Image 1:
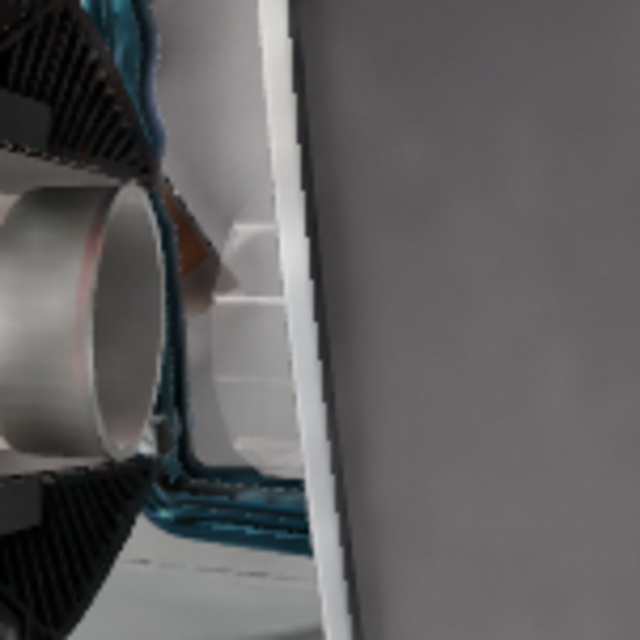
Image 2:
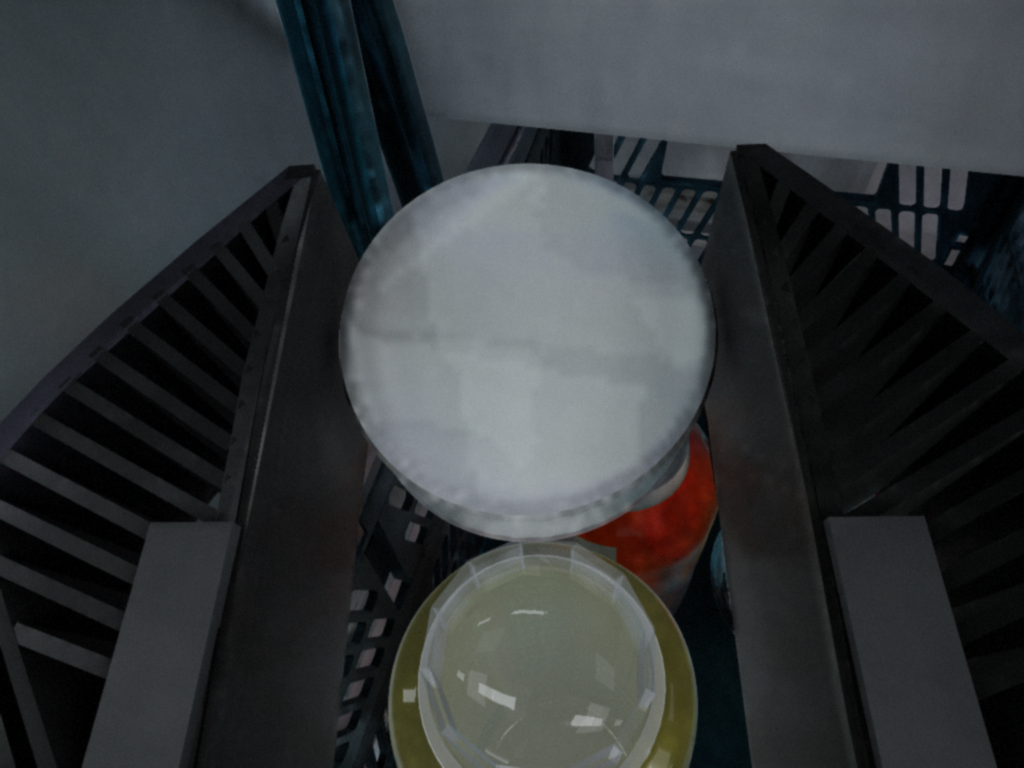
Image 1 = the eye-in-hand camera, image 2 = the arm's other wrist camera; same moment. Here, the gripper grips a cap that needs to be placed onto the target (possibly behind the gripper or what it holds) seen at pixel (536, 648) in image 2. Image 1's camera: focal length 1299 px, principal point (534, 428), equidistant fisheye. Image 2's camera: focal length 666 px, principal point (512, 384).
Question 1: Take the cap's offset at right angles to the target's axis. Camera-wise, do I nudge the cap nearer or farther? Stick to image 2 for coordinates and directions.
nearer
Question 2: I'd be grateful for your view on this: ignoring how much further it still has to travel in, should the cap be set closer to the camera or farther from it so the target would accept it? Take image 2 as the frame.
closer
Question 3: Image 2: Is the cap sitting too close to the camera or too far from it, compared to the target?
Too far
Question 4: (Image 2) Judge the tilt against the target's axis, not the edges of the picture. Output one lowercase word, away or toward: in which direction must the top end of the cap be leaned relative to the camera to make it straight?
away
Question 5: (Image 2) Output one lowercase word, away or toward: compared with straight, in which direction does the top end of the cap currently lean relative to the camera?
toward
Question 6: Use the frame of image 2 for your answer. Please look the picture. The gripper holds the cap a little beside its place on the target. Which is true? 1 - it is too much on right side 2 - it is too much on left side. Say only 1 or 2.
1
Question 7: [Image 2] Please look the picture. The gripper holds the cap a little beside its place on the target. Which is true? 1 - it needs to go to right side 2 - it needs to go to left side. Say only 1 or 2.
2
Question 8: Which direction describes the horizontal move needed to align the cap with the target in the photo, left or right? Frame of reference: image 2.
Left
